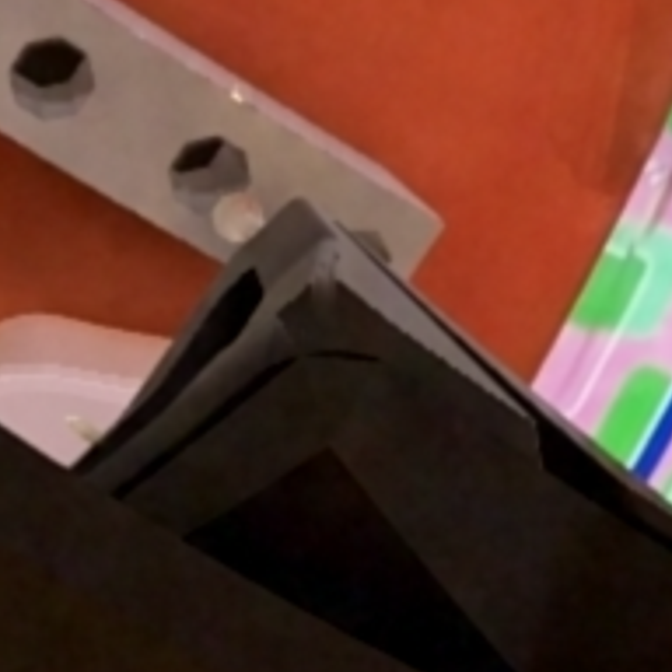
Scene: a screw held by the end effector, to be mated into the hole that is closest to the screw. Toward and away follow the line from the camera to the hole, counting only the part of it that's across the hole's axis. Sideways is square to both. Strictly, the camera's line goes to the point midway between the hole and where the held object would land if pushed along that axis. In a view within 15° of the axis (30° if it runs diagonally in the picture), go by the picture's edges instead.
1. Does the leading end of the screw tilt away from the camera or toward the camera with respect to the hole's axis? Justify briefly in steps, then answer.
Leading end at (235, 215)
10 mm back along its center line: (250, 228)
If it were straight, that would be at (248, 237)
The difference has a component of 6.2 px toward the camera
At about 6.22 px/mm, that's 6.2 / 6.22 = 1.0 mm
Its rear end leans asin(1.0 / 10) = 6° that way, so its leading end points away from the camera
Answer: away
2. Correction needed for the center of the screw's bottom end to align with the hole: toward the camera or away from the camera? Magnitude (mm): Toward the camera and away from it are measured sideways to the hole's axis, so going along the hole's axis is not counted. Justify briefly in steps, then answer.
Leading end at (235, 215), hole at (209, 176)
Gap along the axis ≈ 14.6 mm
Pushed straight in, it lands at (218, 187)
Its miss has a component of 14.4 px away from the camera
Scale that way ≈ 5.62 px/mm
Offset = 14.4 / 5.62 = 2.6 mm
Answer: toward, 2.6 mm
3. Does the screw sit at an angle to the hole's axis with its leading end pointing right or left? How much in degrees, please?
left, 5 degrees
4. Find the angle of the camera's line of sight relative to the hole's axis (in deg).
20 degrees
